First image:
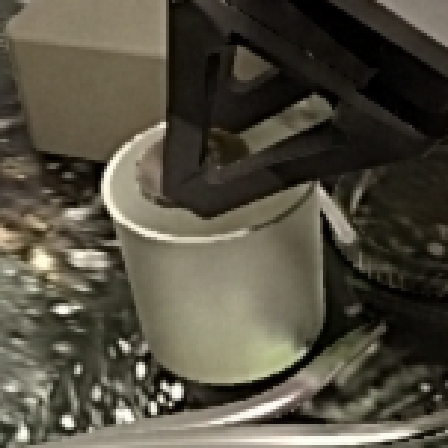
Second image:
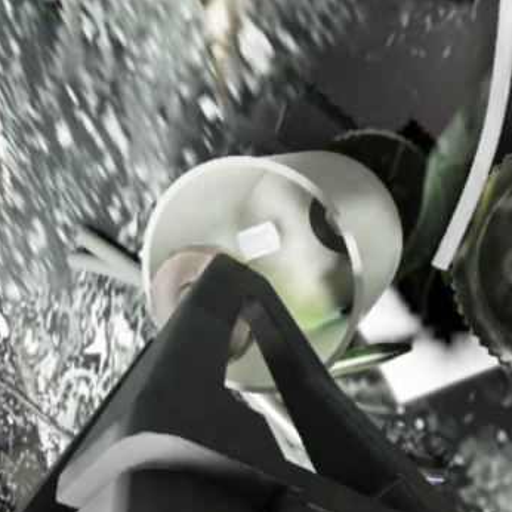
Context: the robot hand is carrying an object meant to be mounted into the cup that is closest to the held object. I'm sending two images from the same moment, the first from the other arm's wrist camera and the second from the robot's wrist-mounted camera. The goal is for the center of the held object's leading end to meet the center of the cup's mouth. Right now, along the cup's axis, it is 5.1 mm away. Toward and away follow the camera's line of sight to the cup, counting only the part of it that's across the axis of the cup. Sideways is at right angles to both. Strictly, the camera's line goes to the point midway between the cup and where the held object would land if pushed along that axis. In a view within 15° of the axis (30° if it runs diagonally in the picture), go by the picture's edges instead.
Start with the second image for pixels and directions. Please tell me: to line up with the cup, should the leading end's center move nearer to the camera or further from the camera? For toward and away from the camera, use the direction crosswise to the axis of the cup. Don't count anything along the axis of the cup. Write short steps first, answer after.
The second image: leading end at [210, 303], cup at [244, 282]
The first image: leading end at [195, 175], cup at [211, 172]
Let g be the gap along the axis, d the offset away from the second image's camera, and s the offset downward in the second image
s ≈ 0.2 mm
In the second image it looks 10.0 mm out along the axis: 0.49 g + 0.87 d = 10.0
In the first image it looks -0.2 mm out along the axis: 0.81 g - 0.49 d - 0.31 s = -0.2
Solving: g = 5.1 mm, d = 8.6 mm
Answer: nearer
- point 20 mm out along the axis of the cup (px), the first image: [202, 111]
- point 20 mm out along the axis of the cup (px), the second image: [206, 304]
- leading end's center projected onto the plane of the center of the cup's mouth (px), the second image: [219, 297]
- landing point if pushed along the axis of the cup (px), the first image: [197, 190]
